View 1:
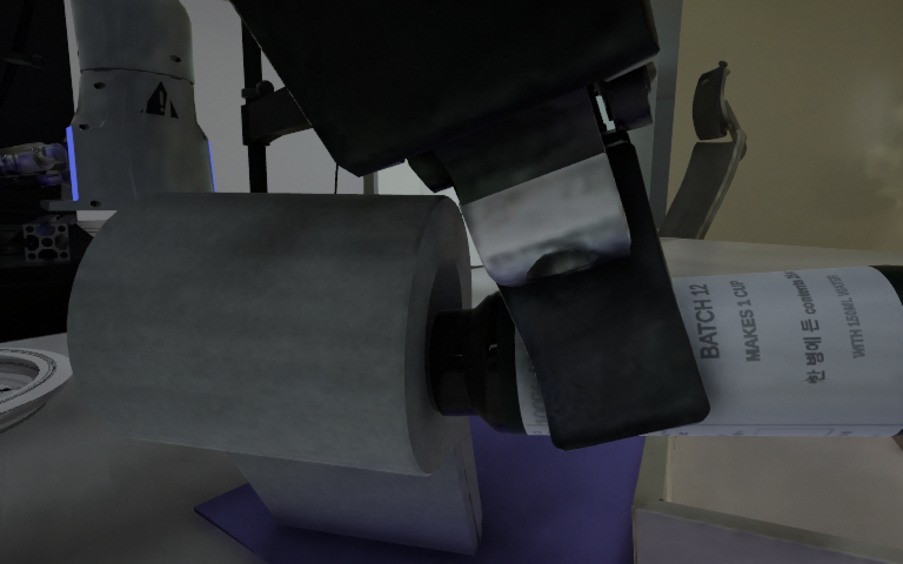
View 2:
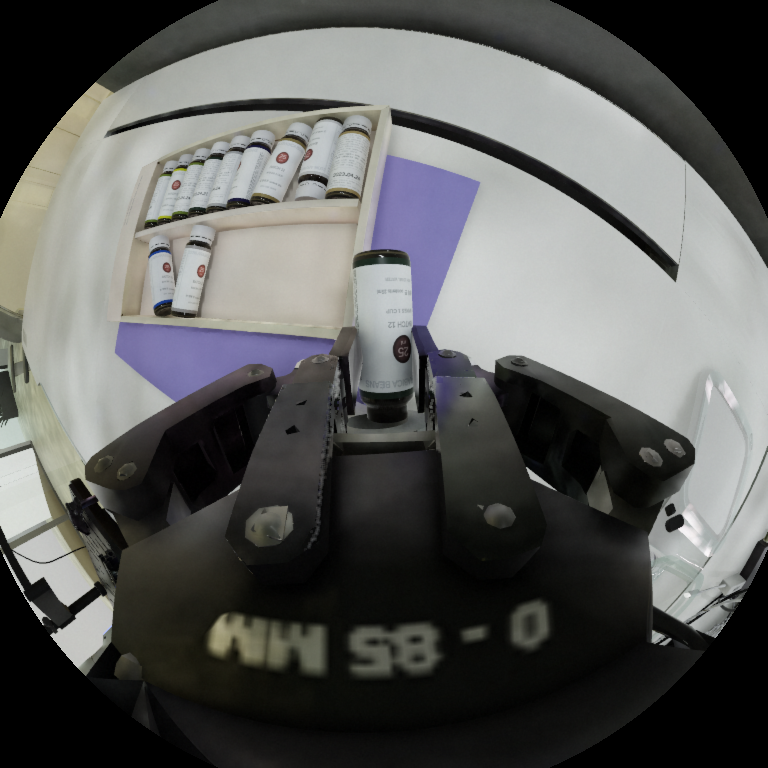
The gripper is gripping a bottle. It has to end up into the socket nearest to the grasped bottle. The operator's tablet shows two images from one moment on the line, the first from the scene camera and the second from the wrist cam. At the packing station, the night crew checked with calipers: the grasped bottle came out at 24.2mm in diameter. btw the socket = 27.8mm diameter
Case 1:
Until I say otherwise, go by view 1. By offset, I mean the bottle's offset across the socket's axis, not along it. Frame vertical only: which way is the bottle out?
Toward the bottom

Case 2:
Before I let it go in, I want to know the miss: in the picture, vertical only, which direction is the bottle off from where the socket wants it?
Down

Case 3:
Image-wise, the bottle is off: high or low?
Low

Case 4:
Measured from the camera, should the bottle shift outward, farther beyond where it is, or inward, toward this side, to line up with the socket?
Outward

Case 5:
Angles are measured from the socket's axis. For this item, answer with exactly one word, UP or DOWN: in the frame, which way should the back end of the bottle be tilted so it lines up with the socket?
DOWN

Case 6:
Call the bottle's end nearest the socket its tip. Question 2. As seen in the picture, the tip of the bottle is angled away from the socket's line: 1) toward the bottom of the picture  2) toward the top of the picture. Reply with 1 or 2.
1

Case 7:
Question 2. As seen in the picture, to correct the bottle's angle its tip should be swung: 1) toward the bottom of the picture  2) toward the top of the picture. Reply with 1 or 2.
2

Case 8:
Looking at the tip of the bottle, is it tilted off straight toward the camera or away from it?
Away

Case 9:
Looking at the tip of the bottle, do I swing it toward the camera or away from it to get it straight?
Toward
